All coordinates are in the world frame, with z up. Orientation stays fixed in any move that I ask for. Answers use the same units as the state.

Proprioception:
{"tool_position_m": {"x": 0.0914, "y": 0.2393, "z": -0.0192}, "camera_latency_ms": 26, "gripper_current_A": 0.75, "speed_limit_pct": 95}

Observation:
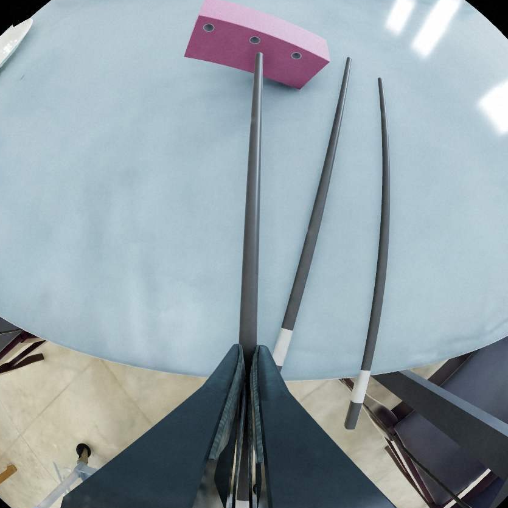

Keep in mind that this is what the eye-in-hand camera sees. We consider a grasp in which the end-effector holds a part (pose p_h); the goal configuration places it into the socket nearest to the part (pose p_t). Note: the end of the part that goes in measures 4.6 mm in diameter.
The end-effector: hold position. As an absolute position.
{"x": 0.0914, "y": 0.2393, "z": -0.0192}
